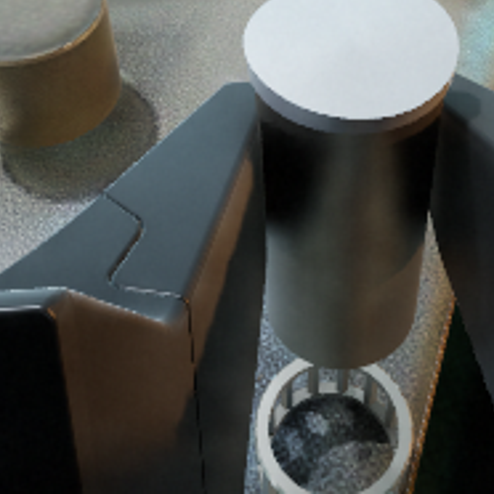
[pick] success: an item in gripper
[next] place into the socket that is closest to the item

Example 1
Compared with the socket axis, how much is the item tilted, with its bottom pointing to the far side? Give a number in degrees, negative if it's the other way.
-4
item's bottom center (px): (340, 301)
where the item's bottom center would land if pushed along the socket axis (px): (333, 411)
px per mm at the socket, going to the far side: 6.7
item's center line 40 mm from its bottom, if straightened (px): (354, 99)

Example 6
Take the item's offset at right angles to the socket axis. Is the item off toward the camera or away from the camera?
away from the camera

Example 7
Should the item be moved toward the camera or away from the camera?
toward the camera

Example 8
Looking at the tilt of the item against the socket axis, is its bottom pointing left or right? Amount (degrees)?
right, 1 degree
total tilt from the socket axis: 4 degrees
